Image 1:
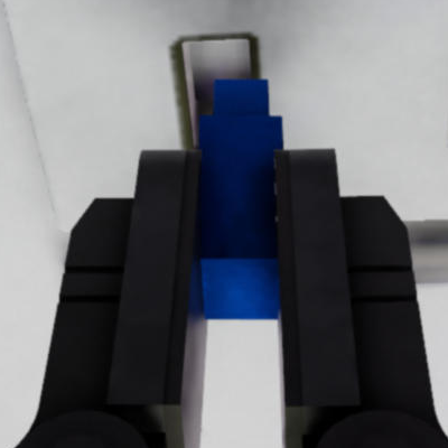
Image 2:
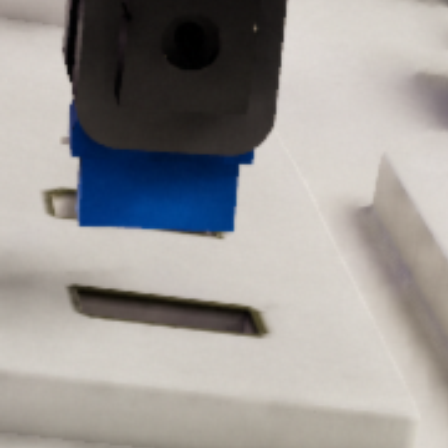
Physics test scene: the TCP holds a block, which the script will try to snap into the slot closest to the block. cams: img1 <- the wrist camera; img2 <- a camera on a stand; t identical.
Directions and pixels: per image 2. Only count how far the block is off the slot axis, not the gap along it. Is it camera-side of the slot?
No.
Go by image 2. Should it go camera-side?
Yes.
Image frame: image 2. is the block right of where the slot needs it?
no
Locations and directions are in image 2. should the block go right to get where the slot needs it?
yes
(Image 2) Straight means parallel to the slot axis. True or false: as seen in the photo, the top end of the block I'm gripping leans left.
True
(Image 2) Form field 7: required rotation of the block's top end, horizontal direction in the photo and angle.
Right, 5°
